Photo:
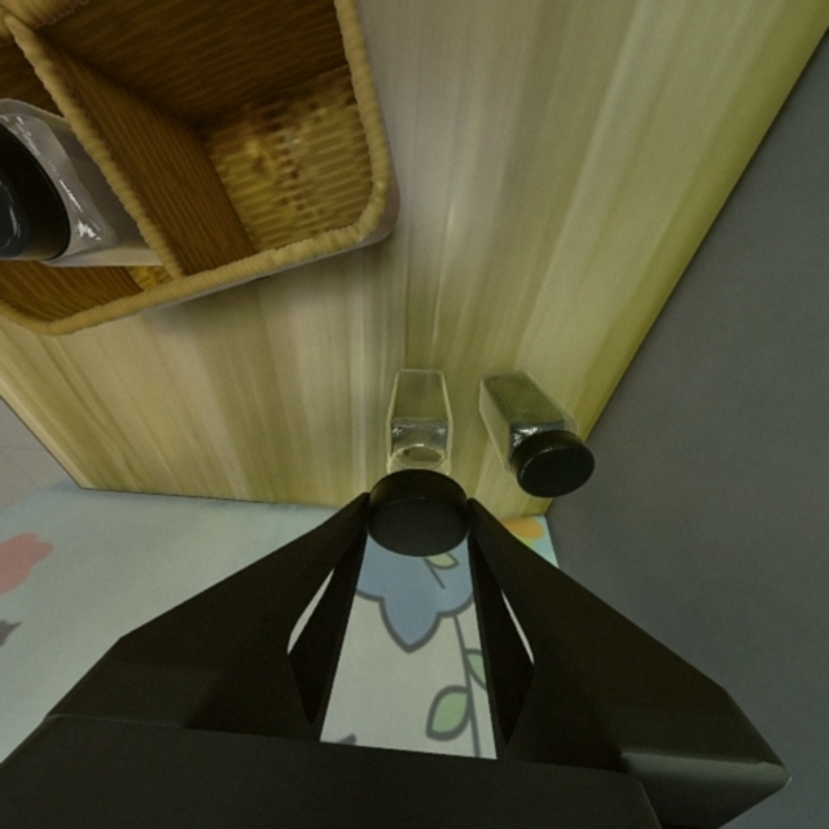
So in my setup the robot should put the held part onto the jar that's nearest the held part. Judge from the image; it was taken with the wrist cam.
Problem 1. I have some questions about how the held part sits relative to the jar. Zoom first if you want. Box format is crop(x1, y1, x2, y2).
crop(330, 370, 550, 590)
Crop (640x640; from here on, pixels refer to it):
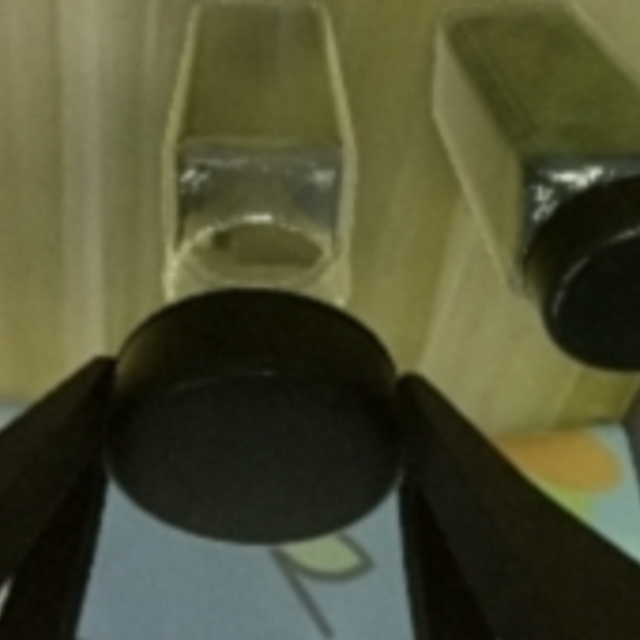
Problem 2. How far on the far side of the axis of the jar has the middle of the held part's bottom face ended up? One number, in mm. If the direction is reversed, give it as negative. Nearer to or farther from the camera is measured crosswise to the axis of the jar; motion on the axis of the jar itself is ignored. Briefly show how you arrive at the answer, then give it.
Leading end at (254, 388), jar at (256, 288)
Gap along the axis ≈ 31.6 mm
Pushed straight on, it lands at (256, 250)
Its miss has a component of 38.1 px towards the camera
Scale that way ≈ 3.86 px/mm
Offset = 38.1 / 3.86 = 9.9 mm
So: -9.9
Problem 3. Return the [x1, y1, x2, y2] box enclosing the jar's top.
[161, 213, 352, 354]
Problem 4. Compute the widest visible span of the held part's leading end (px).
284 px
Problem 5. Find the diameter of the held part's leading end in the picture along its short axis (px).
185 px
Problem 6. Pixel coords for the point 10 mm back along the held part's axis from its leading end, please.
(252, 447)
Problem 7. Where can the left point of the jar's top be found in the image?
(161, 287)
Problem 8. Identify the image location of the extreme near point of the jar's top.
(257, 212)
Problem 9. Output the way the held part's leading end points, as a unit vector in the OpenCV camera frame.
[0.04, -0.54, 0.84]
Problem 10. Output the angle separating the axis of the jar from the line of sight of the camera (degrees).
44°
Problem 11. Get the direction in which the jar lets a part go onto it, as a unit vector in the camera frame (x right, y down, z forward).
[0.02, -0.52, 0.85]
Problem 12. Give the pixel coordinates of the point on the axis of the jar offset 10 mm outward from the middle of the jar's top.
(256, 327)
